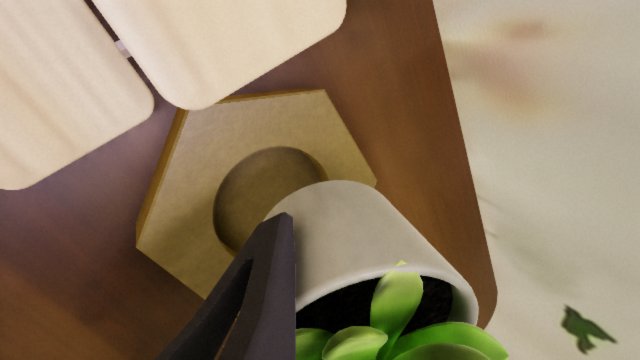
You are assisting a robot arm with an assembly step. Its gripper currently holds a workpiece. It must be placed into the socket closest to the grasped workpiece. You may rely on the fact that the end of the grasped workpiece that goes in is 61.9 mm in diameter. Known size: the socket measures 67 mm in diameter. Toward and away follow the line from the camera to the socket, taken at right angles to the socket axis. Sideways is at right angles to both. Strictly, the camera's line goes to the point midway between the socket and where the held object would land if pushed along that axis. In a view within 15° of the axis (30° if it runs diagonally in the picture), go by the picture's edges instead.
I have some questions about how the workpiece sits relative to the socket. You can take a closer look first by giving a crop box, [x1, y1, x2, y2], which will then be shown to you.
[210, 30, 540, 360]
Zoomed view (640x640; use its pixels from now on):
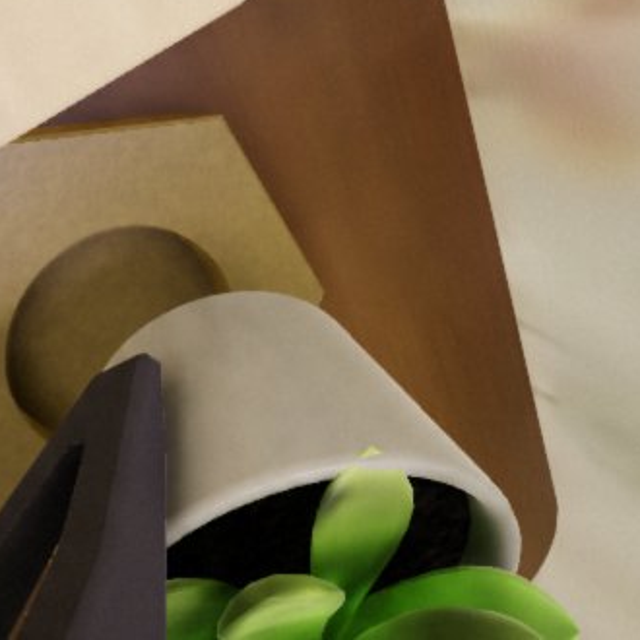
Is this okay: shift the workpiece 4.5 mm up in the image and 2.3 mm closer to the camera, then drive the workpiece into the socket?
Not yet. That move goes the wrong way. Swing the workpiece's tail end 21° up in the image, pivoting on its leading end. Move the workpiece 4.5 mm down in the image and 2.3 mm closer to the camera. Then guide it straight in.
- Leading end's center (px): [227, 404]
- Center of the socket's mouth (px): [131, 346]
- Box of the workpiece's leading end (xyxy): [90, 288, 353, 497]
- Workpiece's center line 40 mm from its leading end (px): [284, 565]
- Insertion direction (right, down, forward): [-0.48, -0.26, 0.84]
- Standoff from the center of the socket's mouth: 44.3 mm
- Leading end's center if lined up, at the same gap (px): [207, 414]
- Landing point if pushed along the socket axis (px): [147, 338]
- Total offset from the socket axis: 5.0 mm
